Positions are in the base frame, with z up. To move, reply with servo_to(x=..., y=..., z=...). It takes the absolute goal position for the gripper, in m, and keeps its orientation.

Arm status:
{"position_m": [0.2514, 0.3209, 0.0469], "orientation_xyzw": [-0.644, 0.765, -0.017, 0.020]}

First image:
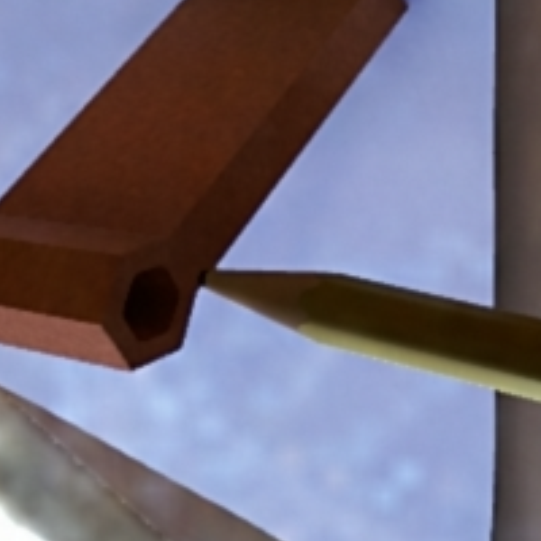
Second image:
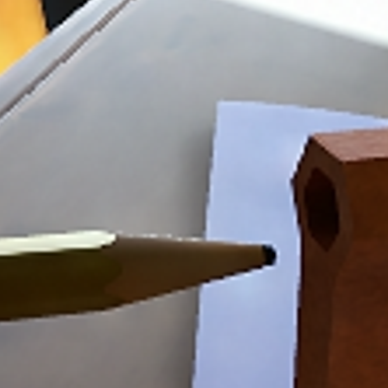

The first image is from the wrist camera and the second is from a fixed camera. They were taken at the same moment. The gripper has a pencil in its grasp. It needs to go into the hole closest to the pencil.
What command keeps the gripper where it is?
servo_to(x=0.2514, y=0.3209, z=0.0469)
